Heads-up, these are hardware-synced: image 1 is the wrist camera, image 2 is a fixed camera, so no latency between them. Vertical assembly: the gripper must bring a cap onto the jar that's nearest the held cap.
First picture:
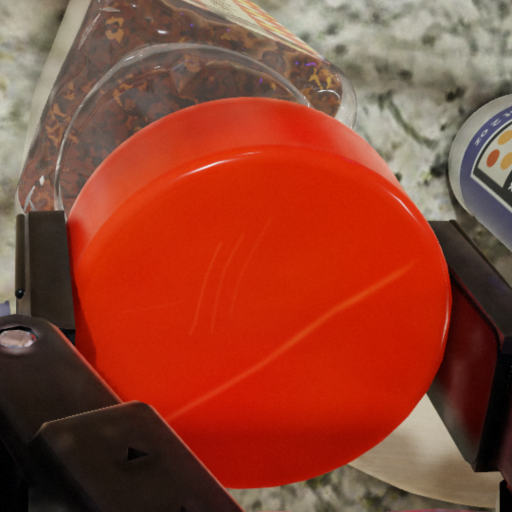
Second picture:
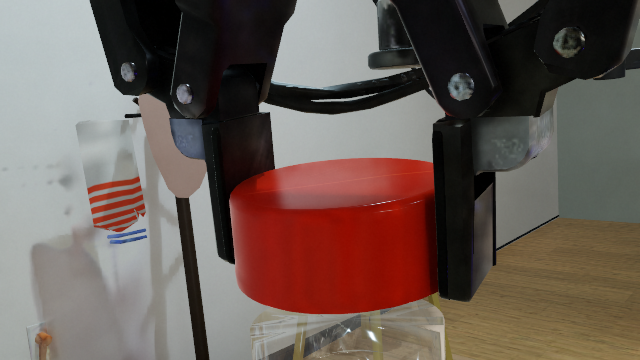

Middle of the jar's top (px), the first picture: [203, 216]
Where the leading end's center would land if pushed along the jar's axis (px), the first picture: [222, 232]
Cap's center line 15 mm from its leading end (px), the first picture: [250, 312]
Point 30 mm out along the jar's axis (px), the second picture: [338, 205]
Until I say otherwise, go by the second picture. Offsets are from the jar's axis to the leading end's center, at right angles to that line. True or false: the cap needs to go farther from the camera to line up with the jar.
True
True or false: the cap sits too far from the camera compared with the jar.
False
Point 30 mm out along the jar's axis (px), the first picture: [224, 283]
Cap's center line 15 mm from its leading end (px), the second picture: [344, 206]
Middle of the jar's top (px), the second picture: [346, 319]
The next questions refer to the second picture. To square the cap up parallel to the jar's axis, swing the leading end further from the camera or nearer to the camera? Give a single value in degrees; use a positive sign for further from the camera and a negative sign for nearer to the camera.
-5
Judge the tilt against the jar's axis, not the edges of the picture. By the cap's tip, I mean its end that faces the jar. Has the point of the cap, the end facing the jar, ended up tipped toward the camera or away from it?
Away from it
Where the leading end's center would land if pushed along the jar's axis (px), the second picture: [353, 325]
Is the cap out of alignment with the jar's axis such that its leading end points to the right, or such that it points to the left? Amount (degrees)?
1° right
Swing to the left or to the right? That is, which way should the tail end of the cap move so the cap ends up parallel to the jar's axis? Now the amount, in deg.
1° right
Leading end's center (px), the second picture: [349, 264]
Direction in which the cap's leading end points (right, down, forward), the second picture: [0.09, 0.97, 0.22]
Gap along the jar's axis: 15.7 mm
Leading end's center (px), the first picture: [234, 266]
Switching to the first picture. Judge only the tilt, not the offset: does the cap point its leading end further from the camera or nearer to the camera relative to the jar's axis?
Nearer
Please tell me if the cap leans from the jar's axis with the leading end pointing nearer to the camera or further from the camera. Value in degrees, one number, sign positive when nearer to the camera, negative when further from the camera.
5
